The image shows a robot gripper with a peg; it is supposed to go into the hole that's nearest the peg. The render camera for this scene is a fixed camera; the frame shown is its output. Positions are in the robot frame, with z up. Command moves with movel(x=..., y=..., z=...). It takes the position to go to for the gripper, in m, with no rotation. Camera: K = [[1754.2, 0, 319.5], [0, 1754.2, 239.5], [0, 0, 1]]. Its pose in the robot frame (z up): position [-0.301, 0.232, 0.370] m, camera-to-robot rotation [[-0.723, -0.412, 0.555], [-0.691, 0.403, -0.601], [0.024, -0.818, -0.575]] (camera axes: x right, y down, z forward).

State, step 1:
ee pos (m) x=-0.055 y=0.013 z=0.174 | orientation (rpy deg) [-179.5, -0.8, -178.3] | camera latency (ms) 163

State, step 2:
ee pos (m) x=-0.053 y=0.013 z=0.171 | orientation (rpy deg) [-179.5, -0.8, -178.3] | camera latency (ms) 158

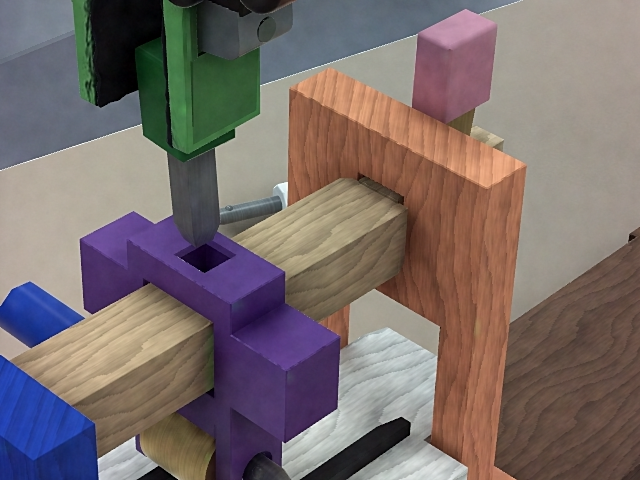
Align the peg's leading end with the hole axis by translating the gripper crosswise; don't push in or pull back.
movel(x=-0.053, y=0.011, z=0.171)
